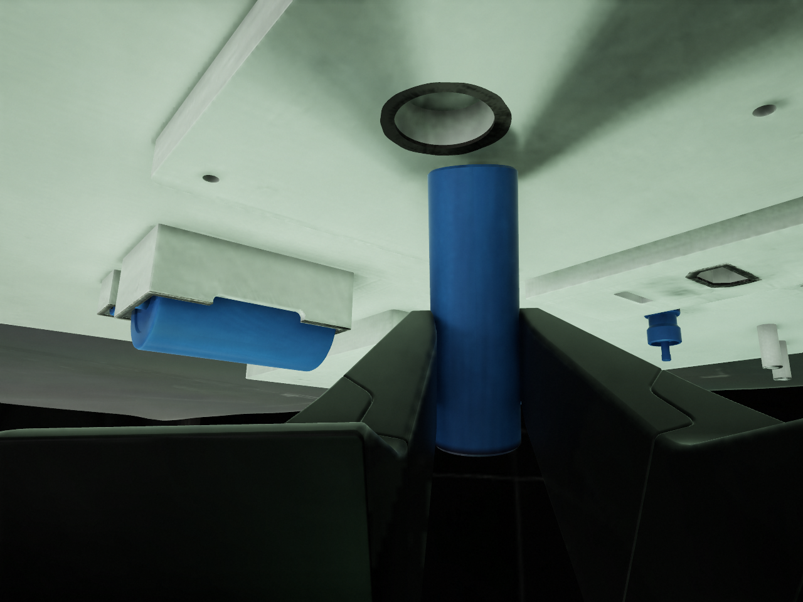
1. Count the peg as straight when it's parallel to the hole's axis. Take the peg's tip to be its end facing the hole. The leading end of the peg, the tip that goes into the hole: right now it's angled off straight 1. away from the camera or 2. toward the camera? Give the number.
2
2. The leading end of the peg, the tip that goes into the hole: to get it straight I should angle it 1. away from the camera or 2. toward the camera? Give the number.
1
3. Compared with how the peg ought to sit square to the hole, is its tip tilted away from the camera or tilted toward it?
Toward it
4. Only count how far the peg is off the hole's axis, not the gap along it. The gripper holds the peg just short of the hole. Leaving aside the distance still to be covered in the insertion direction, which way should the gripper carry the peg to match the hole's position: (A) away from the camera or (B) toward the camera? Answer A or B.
B
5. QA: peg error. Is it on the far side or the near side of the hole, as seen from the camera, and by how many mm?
Far side, 6.5 mm
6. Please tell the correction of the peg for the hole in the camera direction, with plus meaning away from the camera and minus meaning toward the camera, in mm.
-6.5 mm
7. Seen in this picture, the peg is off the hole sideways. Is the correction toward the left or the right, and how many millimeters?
Toward the left, 4.8 mm
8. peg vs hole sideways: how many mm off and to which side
4.8 mm, right
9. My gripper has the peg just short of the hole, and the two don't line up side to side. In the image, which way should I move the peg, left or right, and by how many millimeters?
Left, 4.8 mm
